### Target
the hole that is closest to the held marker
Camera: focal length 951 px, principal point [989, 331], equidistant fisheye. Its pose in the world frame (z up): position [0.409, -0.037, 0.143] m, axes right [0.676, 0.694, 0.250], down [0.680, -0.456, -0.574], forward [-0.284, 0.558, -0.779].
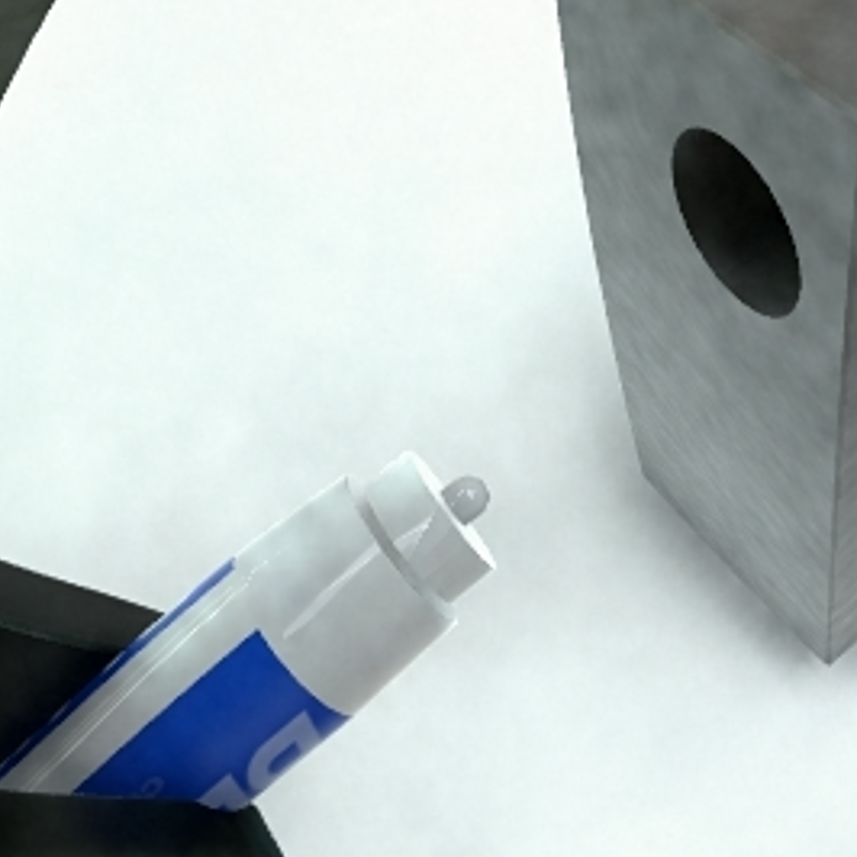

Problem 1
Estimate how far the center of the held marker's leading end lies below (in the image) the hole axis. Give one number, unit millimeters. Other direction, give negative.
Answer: 8
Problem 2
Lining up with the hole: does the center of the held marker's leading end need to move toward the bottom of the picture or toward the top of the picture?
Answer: Up
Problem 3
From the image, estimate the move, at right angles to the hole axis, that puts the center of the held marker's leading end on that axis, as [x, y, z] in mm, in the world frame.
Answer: [-1.9, -0.1, 11.5]
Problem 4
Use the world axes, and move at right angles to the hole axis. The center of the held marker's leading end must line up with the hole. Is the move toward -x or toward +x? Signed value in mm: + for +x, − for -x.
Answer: -2
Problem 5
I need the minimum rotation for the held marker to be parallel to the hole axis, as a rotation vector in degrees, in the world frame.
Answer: [-9, -1, 1]
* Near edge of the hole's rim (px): [773, 195]
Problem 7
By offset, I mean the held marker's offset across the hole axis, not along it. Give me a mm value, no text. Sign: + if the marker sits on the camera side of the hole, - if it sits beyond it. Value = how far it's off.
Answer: -9
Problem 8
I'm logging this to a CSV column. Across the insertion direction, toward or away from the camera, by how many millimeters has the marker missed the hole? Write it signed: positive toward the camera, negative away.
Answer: -9
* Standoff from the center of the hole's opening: 29 mm
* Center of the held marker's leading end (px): [485, 483]
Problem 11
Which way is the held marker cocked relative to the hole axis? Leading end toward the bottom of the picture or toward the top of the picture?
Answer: Up
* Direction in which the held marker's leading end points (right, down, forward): [0.70, -0.56, 0.45]
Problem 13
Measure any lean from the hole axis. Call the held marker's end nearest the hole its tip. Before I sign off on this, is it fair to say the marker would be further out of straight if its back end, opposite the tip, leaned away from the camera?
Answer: Yes
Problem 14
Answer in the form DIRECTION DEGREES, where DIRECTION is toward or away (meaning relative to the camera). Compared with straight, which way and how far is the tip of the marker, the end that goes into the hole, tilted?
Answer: toward 8.0
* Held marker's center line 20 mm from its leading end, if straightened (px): [301, 613]
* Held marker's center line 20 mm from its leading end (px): [314, 619]
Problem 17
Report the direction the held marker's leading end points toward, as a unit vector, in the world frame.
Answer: [-0.04, 0.99, 0.15]
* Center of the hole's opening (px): [732, 225]
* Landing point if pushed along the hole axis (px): [739, 316]
